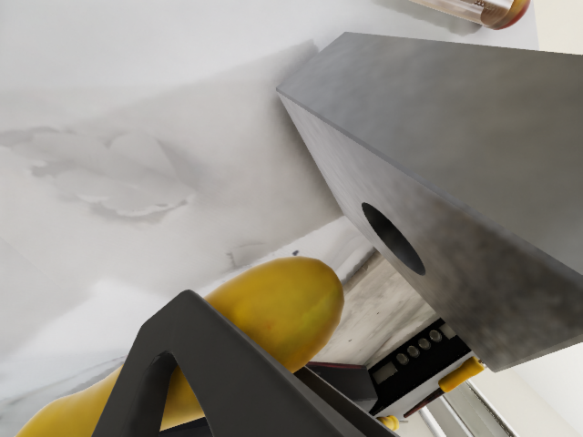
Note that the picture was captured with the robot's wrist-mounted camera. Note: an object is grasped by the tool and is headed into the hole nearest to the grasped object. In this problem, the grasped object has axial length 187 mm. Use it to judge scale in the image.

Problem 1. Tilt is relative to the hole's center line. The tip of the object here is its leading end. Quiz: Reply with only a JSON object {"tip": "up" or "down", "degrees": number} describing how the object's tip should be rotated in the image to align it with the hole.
{"tip": "up", "degrees": 5}
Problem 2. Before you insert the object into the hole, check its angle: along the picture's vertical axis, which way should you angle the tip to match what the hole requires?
Up
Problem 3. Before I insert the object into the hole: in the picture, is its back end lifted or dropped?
Lifted
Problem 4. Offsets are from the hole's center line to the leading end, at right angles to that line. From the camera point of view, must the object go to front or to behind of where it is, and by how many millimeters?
To behind, 20.7 mm
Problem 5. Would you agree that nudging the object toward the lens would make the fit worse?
Yes
